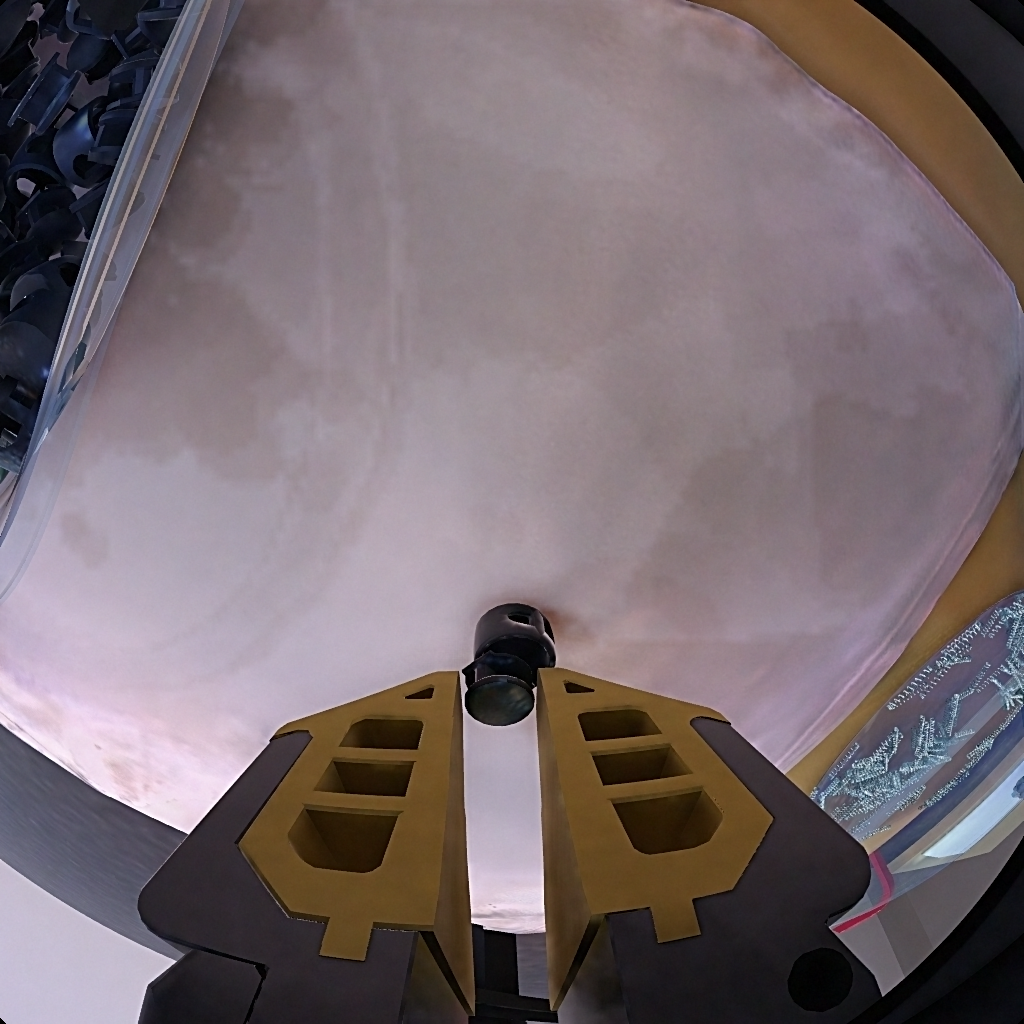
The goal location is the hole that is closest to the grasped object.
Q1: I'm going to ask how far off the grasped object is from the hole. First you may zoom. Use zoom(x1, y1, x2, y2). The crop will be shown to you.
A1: zoom(420, 610, 580, 770)
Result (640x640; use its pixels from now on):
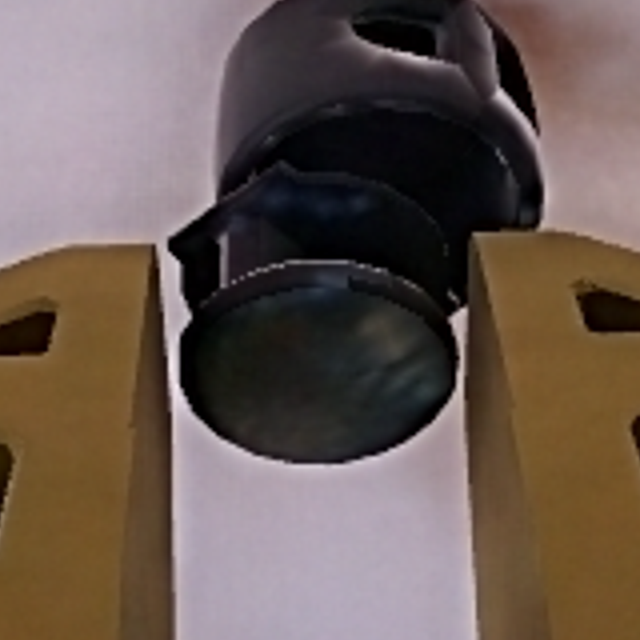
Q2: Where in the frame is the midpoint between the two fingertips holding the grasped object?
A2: (314, 300)
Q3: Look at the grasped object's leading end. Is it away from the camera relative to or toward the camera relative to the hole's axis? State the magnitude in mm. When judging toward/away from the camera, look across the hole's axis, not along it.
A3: 2.3 mm away
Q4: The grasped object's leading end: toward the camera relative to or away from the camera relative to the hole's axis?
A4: Away
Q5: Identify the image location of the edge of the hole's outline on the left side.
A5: (243, 223)
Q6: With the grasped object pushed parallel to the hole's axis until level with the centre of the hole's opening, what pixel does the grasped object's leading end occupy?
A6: (314, 255)
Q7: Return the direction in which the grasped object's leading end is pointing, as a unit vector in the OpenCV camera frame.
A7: [-0.05, -0.42, 0.90]
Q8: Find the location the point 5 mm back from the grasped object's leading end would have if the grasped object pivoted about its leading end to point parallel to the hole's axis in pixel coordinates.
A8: (316, 338)
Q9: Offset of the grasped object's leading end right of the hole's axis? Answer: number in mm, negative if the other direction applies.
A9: -3.3
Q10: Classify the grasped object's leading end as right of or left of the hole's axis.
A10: Left
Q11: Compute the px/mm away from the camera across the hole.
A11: 15.1
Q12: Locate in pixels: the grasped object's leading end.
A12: (314, 268)
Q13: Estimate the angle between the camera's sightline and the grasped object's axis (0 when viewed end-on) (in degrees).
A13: 44
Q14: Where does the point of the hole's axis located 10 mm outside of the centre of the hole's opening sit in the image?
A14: (390, 361)
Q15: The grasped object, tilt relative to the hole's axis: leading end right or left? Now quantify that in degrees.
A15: 0°
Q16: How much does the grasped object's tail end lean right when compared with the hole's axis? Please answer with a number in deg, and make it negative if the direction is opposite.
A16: 0
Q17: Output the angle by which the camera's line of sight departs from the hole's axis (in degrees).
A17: 41
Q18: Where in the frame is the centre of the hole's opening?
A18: (380, 217)
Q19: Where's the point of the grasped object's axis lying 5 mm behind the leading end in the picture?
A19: (317, 340)
